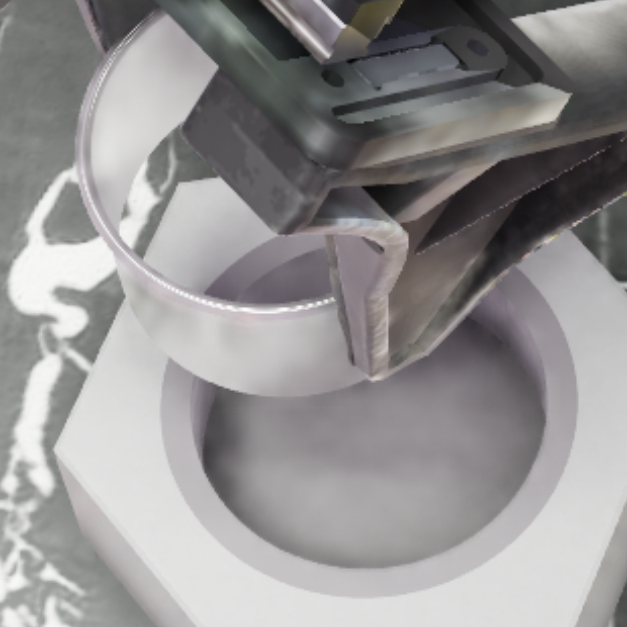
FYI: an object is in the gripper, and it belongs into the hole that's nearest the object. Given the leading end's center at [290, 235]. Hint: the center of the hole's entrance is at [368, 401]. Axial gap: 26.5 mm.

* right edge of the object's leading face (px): [464, 207]
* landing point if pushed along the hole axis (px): [302, 304]
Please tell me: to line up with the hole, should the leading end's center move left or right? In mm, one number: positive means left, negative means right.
-8.2
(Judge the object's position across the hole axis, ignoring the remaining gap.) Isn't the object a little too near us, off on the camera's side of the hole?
No
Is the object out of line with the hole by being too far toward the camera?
No
